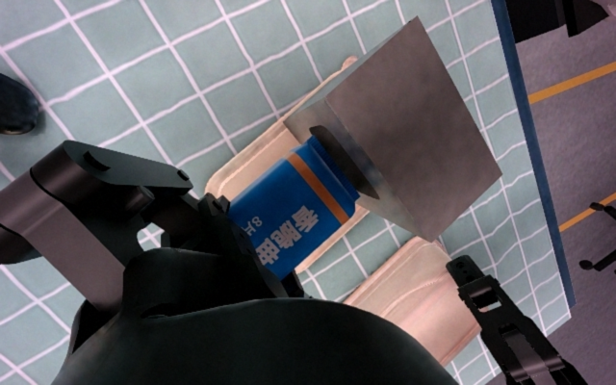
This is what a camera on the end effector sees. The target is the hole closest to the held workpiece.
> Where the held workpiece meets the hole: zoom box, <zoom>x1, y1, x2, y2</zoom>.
<zoom>230, 80, 430, 280</zoom>
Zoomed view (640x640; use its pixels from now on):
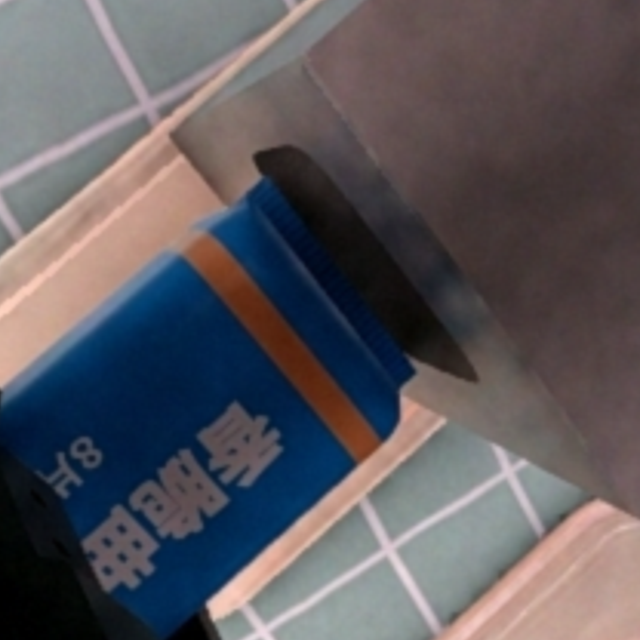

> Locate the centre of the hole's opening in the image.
(360,266)

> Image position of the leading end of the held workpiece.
(345,278)

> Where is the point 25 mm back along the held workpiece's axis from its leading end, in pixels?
(250,361)

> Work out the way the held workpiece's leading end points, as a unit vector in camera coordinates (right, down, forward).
[0.75, -0.66, 0.07]

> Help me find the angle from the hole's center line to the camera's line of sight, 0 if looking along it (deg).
76

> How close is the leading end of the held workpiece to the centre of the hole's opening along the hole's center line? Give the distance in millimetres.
3.2 mm

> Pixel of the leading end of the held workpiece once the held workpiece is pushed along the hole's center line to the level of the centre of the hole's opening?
(357,267)

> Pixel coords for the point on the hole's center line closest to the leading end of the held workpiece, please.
(348,277)

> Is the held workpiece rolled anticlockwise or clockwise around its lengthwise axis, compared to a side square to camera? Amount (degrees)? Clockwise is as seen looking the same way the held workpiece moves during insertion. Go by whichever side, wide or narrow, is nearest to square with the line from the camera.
16° clockwise

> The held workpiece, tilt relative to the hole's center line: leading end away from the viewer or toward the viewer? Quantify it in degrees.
0°

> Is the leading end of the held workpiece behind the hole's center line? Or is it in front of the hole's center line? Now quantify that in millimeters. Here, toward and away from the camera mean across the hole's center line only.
Can't tell exactly from this view: probably between 6.0 mm in front and 5.0 mm behind. A closer look or another angle would help.
